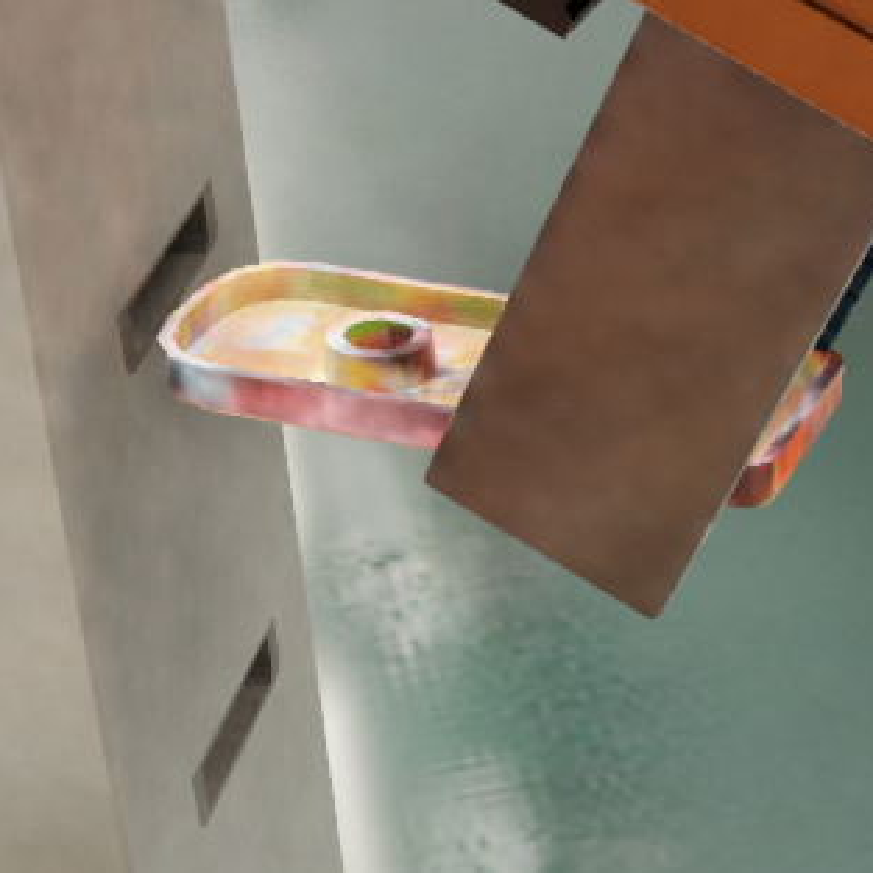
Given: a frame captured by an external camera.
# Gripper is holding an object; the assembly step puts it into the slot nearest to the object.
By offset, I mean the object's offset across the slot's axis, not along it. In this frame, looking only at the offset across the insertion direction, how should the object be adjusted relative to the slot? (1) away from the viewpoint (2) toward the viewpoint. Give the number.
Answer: 1

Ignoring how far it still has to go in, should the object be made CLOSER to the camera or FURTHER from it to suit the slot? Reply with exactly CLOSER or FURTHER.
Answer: FURTHER

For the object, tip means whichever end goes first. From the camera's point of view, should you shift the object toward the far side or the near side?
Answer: The far side

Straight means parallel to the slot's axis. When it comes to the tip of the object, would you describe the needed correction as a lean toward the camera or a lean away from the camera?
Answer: Toward

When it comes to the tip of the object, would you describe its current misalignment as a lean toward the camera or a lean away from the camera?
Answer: Away

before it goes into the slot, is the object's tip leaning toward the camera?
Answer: no

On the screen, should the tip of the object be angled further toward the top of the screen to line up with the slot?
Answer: No

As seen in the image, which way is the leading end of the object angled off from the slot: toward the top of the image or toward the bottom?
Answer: top

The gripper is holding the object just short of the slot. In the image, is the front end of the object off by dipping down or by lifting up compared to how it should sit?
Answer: up

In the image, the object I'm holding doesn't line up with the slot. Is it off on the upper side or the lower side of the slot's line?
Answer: lower

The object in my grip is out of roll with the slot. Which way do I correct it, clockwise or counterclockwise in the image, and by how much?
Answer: Counterclockwise, by 2°.

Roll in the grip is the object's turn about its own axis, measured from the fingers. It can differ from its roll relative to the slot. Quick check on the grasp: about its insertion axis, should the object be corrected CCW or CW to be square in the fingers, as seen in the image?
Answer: CCW
